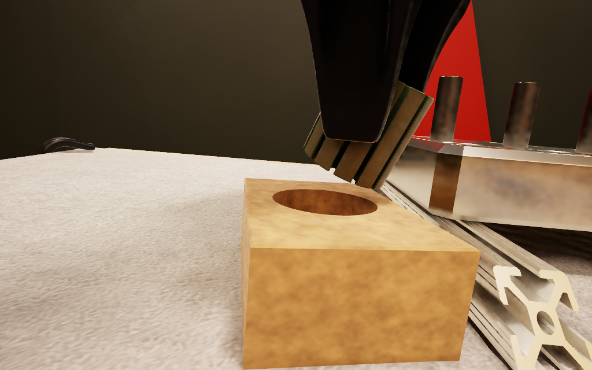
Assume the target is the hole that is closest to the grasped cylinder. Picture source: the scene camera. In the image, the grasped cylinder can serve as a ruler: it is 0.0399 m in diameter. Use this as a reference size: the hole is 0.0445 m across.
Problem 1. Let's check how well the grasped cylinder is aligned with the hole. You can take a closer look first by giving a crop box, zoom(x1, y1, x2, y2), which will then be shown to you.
zoom(220, 70, 460, 310)
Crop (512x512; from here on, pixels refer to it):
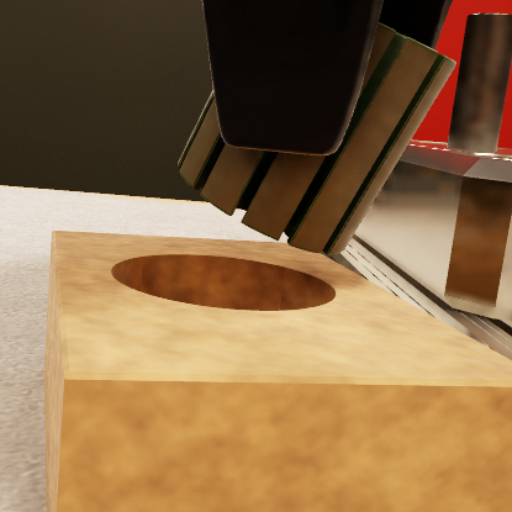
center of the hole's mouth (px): (222, 278)
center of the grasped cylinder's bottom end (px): (261, 203)
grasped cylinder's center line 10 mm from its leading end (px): (283, 163)
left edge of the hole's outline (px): (112, 266)
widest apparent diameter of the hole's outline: 226 px
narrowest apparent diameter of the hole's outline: 51 px
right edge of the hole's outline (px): (335, 291)
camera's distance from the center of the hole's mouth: 14.5 cm
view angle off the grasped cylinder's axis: 75 degrees
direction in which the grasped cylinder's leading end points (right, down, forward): [-0.41, 0.84, 0.36]
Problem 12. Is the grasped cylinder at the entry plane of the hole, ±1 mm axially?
no
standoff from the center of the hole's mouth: 14 mm
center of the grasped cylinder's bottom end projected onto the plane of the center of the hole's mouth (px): (254, 267)
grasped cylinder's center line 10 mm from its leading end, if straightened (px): (266, 157)
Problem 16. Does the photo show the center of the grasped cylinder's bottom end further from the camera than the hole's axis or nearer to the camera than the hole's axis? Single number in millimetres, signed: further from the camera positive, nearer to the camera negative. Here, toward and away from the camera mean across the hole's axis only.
15
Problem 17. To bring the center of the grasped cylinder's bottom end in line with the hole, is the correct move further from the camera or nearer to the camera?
nearer
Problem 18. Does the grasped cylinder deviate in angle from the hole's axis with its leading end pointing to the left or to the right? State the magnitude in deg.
21 degrees left
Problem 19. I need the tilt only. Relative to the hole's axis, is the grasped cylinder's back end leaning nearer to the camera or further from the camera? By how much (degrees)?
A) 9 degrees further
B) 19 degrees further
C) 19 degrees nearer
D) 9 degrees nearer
D
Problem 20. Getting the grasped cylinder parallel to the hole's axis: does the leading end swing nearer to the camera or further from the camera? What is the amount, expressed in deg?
9 degrees nearer
